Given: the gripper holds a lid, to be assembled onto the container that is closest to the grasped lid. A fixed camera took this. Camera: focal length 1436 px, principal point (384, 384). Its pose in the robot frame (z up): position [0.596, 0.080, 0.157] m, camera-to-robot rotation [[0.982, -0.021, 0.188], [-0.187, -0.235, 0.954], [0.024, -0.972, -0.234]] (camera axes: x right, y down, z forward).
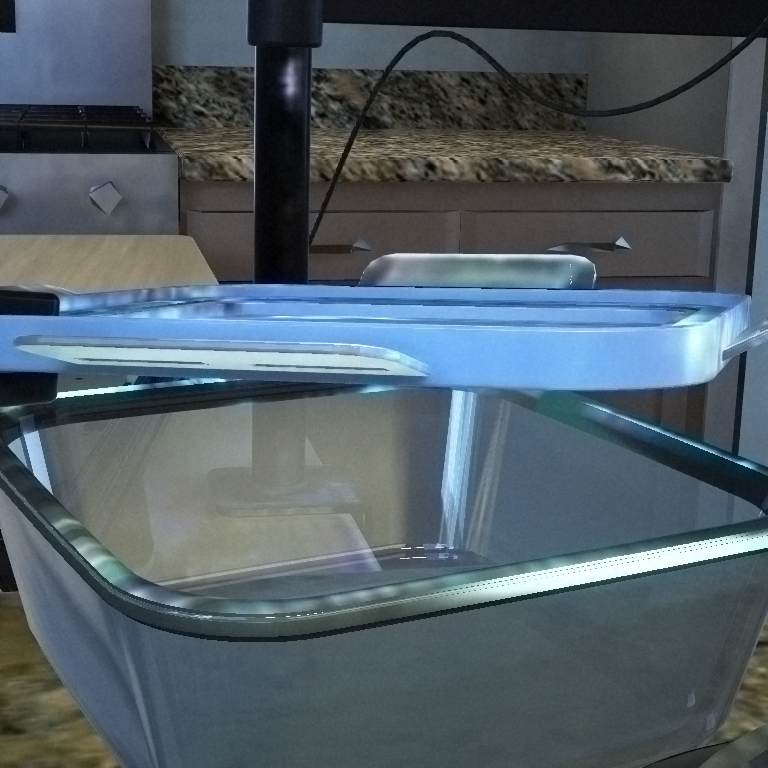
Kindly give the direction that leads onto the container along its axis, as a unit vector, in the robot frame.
[0.00, 0.00, -1.00]
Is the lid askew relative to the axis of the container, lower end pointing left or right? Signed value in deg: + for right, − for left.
1
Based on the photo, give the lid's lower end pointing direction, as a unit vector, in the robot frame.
[0.00, -0.13, -0.99]
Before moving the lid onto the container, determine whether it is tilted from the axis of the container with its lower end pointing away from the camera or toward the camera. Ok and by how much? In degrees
toward, 7°
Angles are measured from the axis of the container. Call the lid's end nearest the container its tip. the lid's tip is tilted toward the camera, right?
yes
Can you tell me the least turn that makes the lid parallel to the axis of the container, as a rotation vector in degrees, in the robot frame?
[7, 0, 0]
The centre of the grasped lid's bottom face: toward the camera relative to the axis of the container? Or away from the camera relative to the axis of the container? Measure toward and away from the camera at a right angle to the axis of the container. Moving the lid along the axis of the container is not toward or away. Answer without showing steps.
away
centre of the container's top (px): (365, 448)
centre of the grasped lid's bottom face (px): (379, 346)
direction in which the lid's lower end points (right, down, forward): [0.00, 0.99, 0.11]
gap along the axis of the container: 19.3 mm
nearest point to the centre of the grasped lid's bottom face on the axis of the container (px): (367, 368)
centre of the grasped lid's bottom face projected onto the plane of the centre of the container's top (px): (377, 421)
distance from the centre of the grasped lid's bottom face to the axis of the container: 24.5 mm
